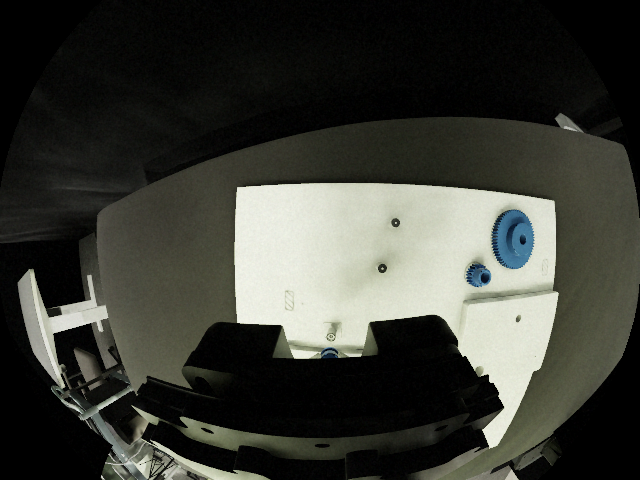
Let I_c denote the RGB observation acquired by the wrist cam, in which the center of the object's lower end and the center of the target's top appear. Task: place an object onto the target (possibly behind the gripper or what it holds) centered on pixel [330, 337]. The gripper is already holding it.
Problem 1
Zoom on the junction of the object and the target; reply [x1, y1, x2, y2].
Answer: [270, 300, 370, 400]
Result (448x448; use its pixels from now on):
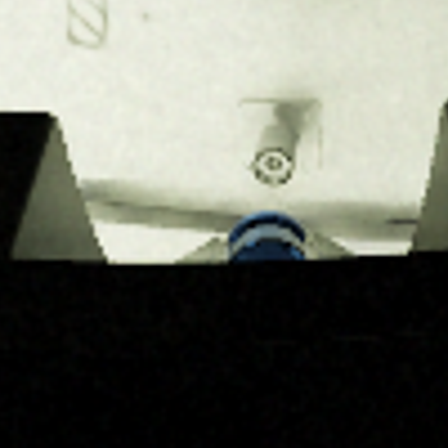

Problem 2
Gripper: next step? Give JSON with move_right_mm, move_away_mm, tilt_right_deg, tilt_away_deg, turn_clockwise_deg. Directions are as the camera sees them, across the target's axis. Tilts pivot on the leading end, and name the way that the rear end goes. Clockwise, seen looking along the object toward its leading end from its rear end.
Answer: {"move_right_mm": -2.2, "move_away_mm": 0.3, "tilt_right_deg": -4, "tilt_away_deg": 12, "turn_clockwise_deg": 0}
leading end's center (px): [268, 248]
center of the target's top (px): [272, 168]
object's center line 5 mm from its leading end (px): [268, 257]
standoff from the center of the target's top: 34 mm
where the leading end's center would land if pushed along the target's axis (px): [283, 169]
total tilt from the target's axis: 12°
